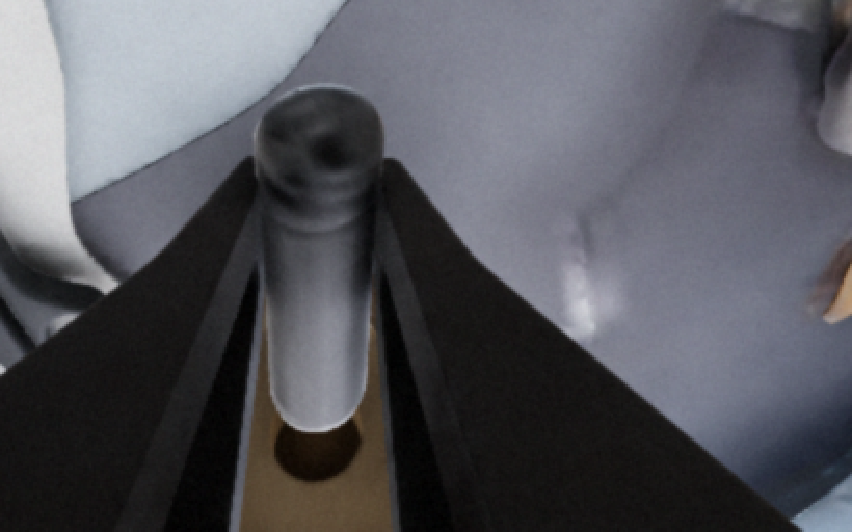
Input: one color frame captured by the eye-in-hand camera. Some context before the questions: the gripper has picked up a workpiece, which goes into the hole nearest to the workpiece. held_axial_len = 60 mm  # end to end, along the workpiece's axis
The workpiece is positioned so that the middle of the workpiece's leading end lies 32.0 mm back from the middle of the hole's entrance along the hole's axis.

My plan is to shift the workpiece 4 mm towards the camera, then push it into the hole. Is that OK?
No. That move goes the wrong way. Tilt the workpiece's tail end 3° left and 16° towards the camera, pivoting on its leading end. Move the workpiece 4 mm away from the camera. Then push it straight in.
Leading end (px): x=316, y=396
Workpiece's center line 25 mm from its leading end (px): x=316, y=296
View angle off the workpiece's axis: 34°
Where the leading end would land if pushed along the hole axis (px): x=321, y=449
